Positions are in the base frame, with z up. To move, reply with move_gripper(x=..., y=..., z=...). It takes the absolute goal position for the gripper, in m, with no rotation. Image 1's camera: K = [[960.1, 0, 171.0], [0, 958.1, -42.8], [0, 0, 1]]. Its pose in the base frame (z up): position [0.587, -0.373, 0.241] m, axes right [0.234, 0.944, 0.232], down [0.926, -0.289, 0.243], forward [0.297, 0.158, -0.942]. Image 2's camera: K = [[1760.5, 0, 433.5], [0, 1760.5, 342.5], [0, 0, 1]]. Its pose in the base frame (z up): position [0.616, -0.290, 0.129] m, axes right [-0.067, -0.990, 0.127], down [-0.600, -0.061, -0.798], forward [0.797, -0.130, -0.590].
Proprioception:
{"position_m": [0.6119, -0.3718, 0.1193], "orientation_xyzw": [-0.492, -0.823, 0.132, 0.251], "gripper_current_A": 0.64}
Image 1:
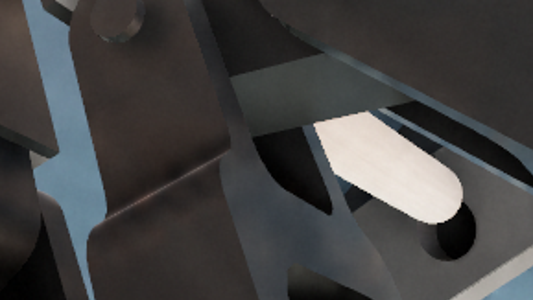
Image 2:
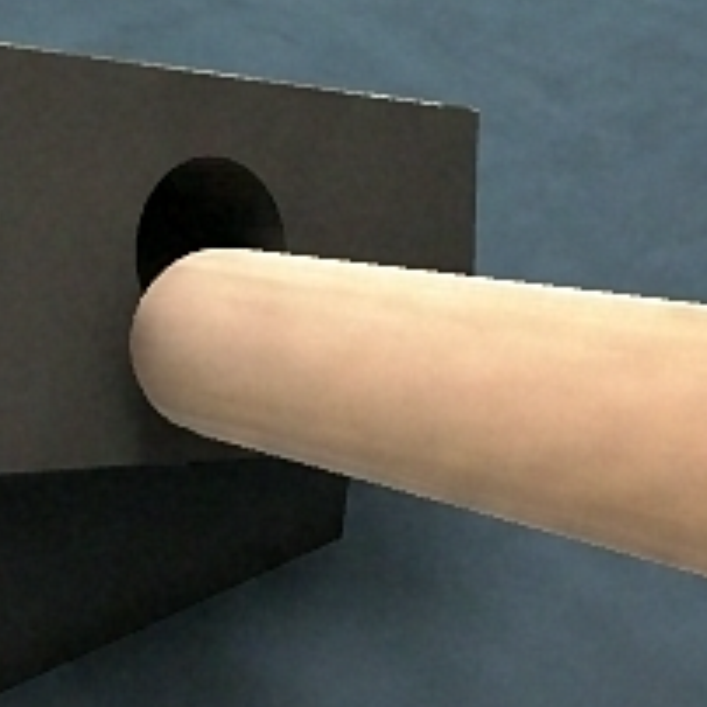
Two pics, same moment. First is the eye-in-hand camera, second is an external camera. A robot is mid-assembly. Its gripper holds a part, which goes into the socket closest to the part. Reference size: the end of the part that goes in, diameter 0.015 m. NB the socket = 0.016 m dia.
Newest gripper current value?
0.64 A
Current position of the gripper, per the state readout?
[0.6119, -0.3718, 0.1193]
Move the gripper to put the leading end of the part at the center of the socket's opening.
move_gripper(x=0.6191, y=-0.3724, z=0.1227)
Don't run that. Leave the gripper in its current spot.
move_gripper(x=0.6119, y=-0.3718, z=0.1193)
